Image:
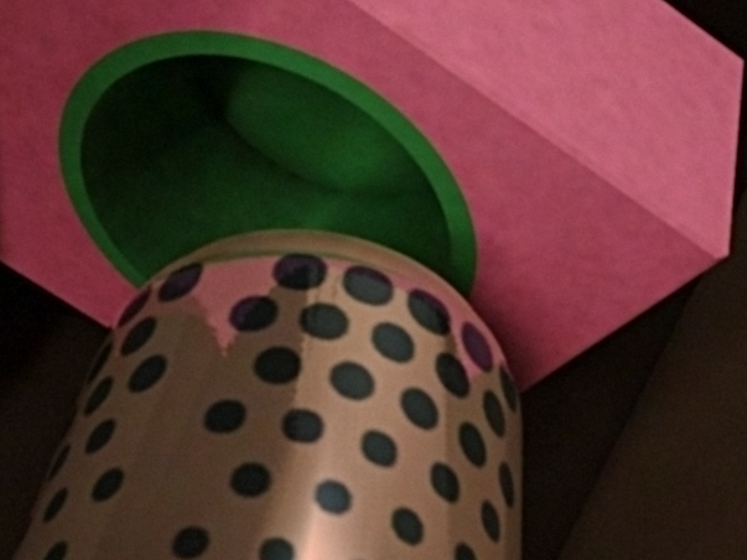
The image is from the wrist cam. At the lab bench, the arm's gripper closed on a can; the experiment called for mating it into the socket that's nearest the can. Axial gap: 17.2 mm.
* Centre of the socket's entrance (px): [259, 220]
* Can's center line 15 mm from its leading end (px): [297, 450]
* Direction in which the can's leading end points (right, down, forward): [0.14, -0.66, 0.74]
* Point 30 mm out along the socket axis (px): [171, 382]
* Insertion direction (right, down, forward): [0.31, -0.66, 0.68]
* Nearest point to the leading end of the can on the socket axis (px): [212, 307]
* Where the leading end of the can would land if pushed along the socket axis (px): [356, 264]
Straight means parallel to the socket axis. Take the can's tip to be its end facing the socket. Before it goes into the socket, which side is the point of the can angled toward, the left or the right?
It's angled toward the left.
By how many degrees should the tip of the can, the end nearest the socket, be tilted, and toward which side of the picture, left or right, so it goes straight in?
9° to the right
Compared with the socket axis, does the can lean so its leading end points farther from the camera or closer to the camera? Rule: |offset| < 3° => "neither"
Farther
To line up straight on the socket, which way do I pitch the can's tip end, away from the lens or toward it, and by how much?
Toward the lens, 5°
